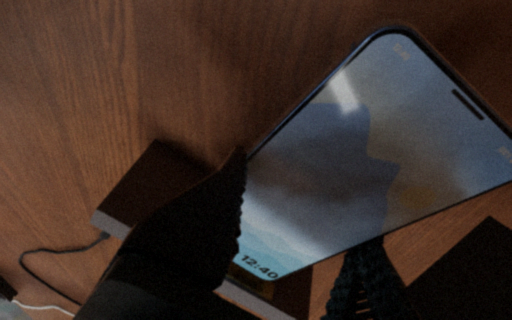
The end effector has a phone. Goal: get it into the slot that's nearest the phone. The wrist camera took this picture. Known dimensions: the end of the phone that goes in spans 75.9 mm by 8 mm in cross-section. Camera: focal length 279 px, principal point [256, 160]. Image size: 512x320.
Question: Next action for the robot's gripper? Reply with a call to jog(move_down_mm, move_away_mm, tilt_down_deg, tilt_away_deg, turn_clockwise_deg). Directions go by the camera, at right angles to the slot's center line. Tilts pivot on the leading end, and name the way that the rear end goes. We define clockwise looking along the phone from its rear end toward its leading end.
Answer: jog(2.5, -3.3, 0, 0, -1)
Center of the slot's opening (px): [218, 261]
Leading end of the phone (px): [225, 252]
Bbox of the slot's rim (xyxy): [164, 226, 264, 293]
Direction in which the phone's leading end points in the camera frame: [-0.56, 0.53, 0.64]
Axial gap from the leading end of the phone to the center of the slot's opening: 7.3 mm
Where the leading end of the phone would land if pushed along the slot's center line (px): [220, 255]
